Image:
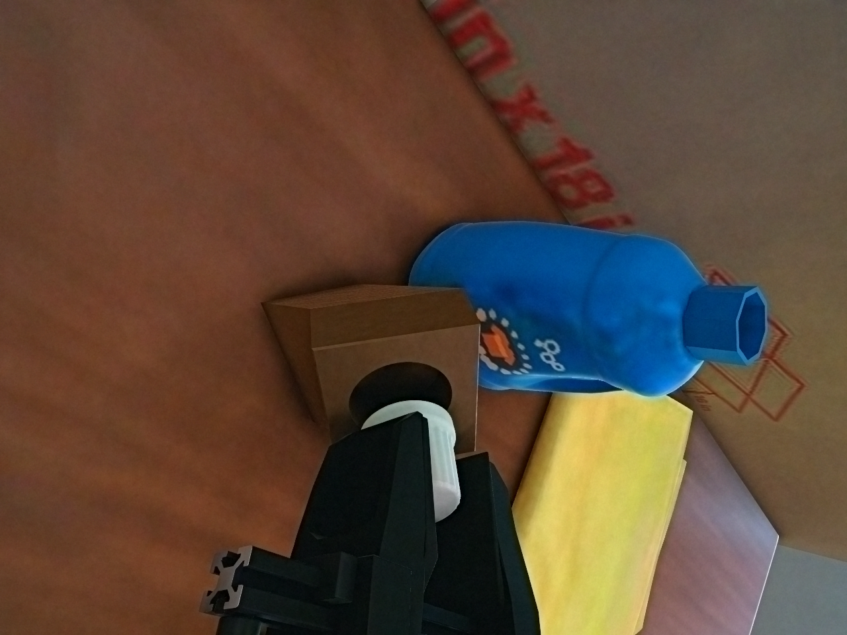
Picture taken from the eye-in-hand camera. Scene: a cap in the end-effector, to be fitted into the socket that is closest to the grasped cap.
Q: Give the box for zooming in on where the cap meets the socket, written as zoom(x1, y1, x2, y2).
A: zoom(310, 350, 490, 530)
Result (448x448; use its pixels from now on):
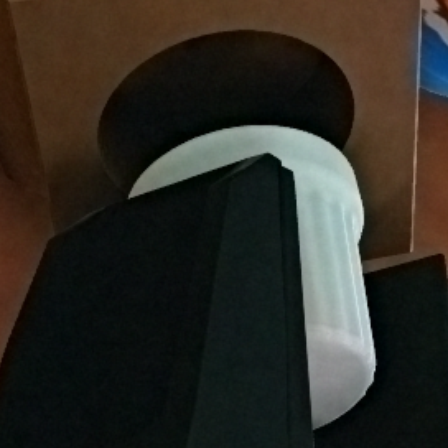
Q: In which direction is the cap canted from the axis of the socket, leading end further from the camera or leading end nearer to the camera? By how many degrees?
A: 4.2 degrees nearer
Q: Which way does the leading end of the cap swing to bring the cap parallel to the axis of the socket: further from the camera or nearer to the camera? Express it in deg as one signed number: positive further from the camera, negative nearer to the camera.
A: 4.2
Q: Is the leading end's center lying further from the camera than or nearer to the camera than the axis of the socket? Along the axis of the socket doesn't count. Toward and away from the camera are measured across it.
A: further
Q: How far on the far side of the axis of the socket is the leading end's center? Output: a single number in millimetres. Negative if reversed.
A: 6
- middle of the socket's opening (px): (227, 129)
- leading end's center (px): (240, 197)
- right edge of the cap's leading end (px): (354, 173)
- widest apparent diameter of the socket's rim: 260 px
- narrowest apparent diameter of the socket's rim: 182 px
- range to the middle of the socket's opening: 14.7 cm
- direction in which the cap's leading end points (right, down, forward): [-0.17, -0.65, 0.74]
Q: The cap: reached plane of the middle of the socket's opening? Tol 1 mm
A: no
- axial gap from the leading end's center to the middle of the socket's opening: 5 mm
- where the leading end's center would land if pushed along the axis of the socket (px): (234, 167)
